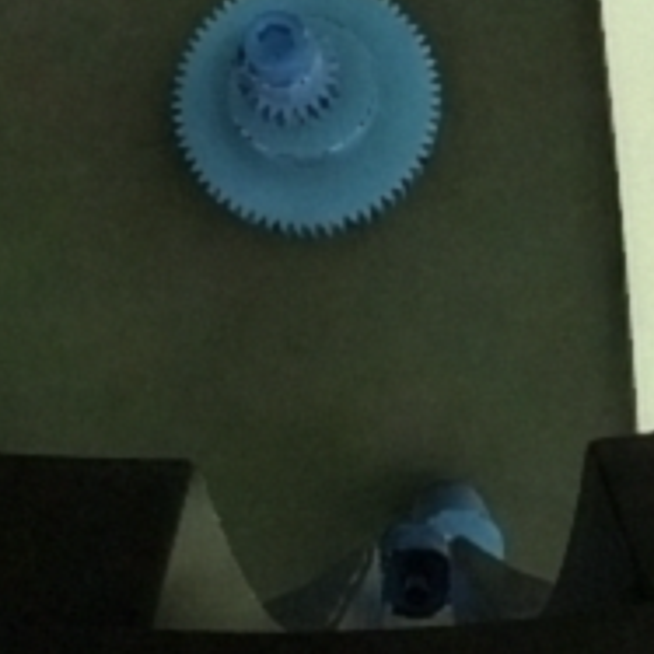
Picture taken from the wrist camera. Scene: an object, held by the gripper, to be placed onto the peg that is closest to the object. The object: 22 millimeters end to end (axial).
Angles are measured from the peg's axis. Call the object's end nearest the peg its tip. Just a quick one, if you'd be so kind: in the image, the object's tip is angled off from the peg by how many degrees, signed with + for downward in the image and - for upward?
-5°
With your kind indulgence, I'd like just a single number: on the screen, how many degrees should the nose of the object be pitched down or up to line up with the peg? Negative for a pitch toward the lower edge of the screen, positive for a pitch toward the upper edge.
-5°
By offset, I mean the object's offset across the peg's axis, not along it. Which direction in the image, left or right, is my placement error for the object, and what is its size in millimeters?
Left, 7.7 mm
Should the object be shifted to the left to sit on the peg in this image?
No
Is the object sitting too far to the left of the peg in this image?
Yes
